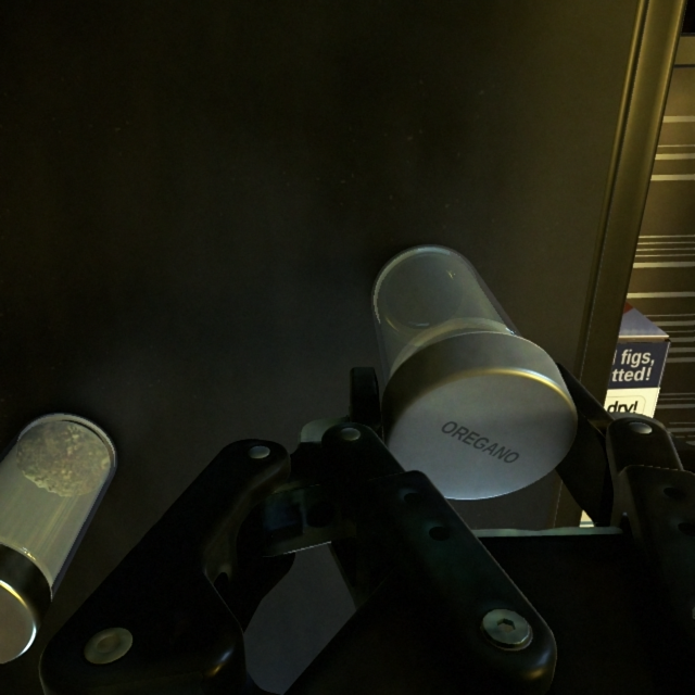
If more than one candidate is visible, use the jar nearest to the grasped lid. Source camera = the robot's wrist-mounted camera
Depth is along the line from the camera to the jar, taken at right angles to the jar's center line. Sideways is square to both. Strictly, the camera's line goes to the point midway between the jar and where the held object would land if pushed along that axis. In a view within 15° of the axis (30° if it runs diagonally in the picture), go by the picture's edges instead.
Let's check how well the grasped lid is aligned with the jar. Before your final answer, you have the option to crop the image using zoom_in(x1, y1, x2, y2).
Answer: zoom_in(260, 210, 660, 610)
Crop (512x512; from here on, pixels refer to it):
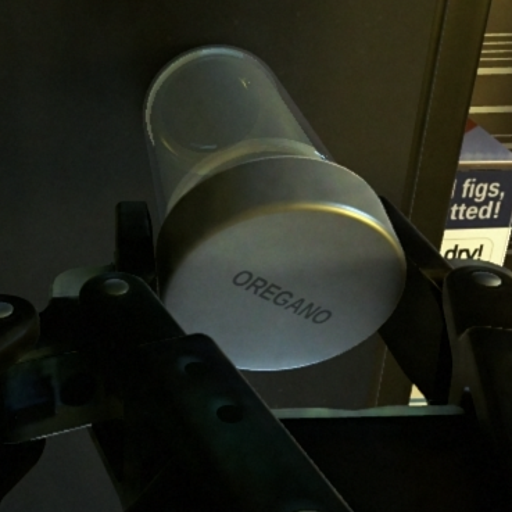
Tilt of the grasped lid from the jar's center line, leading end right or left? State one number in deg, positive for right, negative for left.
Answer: 6
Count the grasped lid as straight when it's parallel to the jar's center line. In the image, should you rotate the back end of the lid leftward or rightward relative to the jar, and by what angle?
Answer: Rightward, 6°
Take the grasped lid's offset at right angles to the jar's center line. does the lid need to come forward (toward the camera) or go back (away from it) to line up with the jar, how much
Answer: back, 9.6 mm
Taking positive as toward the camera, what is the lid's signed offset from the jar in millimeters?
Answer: +9.6 mm
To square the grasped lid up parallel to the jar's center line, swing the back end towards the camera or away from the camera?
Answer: towards
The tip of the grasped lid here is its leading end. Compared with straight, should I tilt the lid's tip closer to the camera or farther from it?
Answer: Farther from the camera.
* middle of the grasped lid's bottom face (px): x=269, y=244
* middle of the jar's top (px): x=261, y=231
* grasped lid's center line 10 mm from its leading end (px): x=279, y=282
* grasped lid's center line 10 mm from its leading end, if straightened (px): x=281, y=273
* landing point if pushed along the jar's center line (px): x=248, y=196
